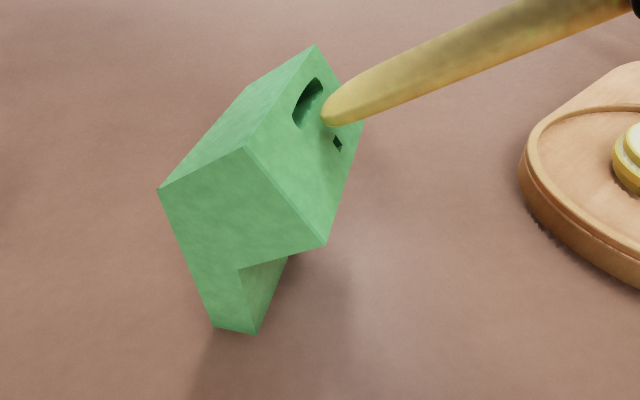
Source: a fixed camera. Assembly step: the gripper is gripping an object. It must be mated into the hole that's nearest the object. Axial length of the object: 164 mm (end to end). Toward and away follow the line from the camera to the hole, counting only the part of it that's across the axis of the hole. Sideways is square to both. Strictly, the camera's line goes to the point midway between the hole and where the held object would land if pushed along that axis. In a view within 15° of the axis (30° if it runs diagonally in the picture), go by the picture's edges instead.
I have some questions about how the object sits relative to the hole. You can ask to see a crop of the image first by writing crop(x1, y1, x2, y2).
crop(260, 0, 600, 340)
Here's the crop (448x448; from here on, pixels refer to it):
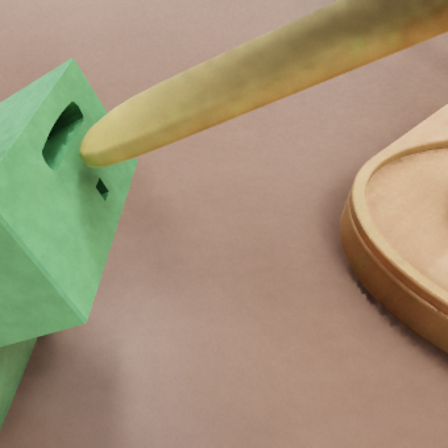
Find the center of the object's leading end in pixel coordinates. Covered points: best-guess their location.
(87, 142)
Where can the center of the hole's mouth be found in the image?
(63, 132)
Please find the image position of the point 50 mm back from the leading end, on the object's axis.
(335, 33)
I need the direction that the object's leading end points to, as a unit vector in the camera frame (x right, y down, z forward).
[-0.73, 0.17, 0.66]
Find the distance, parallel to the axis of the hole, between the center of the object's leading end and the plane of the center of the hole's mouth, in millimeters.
2.5 mm
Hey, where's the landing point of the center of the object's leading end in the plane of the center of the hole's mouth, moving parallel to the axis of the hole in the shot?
(78, 147)
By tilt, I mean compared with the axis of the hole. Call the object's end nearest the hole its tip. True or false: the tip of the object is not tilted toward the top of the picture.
False
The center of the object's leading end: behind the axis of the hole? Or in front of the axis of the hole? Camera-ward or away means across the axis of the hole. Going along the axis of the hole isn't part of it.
behind
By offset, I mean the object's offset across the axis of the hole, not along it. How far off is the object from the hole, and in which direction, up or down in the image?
4.1 mm down
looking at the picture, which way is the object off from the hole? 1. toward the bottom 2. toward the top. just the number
1
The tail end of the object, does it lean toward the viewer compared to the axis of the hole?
yes
